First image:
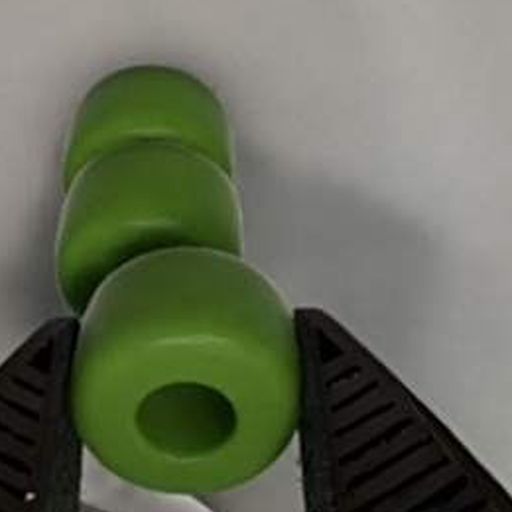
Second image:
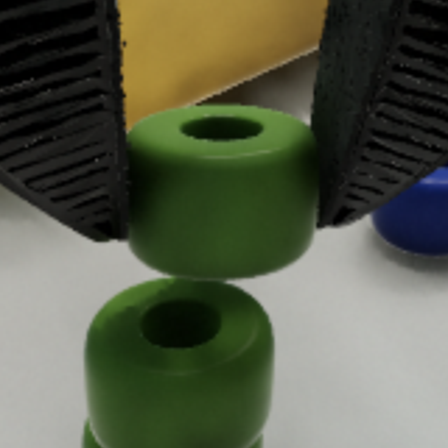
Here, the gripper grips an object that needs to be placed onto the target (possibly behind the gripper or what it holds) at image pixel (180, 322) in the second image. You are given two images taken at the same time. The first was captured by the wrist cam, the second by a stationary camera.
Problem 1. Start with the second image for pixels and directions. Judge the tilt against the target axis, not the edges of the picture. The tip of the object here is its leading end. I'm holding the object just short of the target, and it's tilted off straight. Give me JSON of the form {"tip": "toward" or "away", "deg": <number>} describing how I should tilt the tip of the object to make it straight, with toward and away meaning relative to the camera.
{"tip": "away", "deg": 11.7}

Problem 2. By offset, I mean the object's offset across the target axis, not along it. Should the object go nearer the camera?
Yes

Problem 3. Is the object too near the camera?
No

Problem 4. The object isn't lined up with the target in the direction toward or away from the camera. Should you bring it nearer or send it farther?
Nearer

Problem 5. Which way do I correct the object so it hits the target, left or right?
left

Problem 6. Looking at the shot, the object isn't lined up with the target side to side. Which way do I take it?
Left

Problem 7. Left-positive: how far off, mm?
-6 mm
